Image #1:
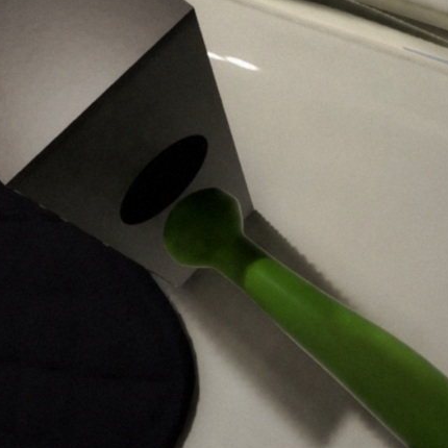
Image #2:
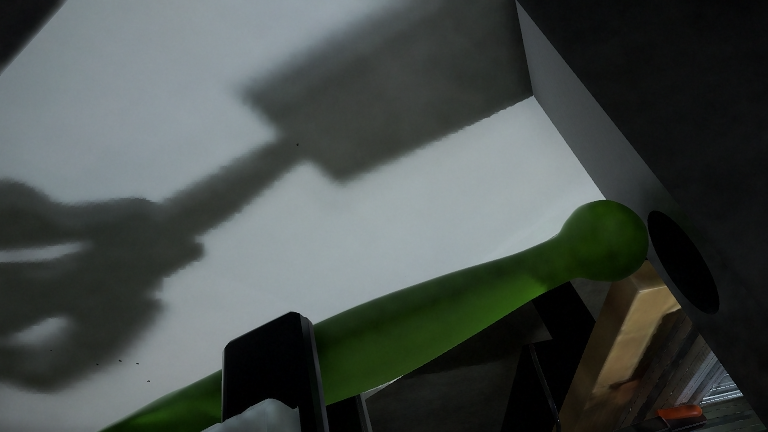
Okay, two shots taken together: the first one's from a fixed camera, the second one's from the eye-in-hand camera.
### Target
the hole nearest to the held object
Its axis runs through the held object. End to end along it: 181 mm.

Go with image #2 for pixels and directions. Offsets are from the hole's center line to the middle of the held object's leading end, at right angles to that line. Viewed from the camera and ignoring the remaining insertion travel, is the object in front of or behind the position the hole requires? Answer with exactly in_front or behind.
behind

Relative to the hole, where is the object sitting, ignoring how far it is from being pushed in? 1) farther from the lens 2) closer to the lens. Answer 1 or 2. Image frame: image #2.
1

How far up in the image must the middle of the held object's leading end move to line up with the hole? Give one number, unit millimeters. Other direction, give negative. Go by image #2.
-9.6

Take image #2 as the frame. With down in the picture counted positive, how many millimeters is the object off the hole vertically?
-9.6 mm

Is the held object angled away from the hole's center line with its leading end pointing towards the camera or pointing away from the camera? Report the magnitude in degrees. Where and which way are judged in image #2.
1 deg towards

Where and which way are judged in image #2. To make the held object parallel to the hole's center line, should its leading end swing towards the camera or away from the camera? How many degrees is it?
1 deg away

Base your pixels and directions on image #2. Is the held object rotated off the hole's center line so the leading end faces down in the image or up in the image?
Down
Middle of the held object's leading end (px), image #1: [177, 204]
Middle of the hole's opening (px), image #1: [166, 180]
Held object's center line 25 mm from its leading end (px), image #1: [253, 273]
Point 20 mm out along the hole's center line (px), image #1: [229, 238]
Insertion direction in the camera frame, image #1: [-0.73, -0.64, 0.24]
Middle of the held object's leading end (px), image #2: [644, 225]
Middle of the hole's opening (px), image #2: [680, 262]
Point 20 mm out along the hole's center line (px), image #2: [588, 304]
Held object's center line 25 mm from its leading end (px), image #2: [532, 271]
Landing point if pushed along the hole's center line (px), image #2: [653, 221]
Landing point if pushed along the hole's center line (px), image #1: [171, 199]
